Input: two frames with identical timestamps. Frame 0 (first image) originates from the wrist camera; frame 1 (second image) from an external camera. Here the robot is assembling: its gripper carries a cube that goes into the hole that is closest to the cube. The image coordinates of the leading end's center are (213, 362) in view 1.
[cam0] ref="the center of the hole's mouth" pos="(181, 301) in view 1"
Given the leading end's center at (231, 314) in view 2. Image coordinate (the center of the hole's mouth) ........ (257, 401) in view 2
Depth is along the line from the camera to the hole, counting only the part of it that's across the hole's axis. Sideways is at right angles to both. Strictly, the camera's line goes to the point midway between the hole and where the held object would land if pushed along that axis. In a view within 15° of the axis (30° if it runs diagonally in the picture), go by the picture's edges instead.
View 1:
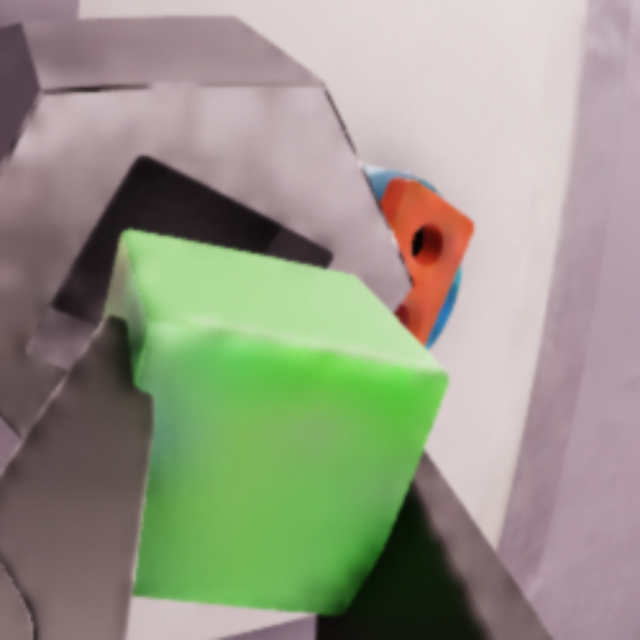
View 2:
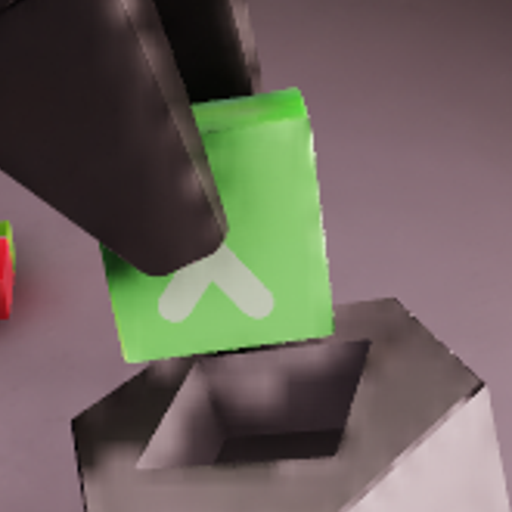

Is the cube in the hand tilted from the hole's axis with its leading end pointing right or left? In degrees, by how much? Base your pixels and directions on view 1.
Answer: Right, 0.5°
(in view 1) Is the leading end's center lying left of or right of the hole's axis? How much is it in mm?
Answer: Right, 0.6 mm
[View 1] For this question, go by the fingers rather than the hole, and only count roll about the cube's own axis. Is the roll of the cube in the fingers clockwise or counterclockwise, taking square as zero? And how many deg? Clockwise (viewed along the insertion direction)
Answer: Counterclockwise, 12.5°
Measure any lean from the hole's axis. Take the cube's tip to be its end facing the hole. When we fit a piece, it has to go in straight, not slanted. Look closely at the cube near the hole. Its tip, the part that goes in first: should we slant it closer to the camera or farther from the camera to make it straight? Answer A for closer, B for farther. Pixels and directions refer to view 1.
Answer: A
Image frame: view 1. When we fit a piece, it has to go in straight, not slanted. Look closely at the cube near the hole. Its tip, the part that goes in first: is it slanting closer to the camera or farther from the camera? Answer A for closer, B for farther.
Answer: B
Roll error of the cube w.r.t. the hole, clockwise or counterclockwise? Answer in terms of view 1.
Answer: Counterclockwise
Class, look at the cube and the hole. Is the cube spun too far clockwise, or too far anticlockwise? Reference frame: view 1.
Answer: anticlockwise
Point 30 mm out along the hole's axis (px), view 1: (244, 446)
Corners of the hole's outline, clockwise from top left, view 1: (139, 151), (337, 254), (215, 426), (22, 352)
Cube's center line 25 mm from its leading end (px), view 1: (262, 476)
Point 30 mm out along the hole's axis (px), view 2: (196, 215)
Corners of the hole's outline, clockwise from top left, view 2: (197, 358), (372, 338), (335, 457), (133, 470)
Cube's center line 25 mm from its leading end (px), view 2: (201, 133)
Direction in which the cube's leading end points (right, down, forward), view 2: [0.16, 0.90, 0.41]
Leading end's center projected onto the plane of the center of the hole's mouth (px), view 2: (260, 402)
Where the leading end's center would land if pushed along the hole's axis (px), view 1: (185, 299)
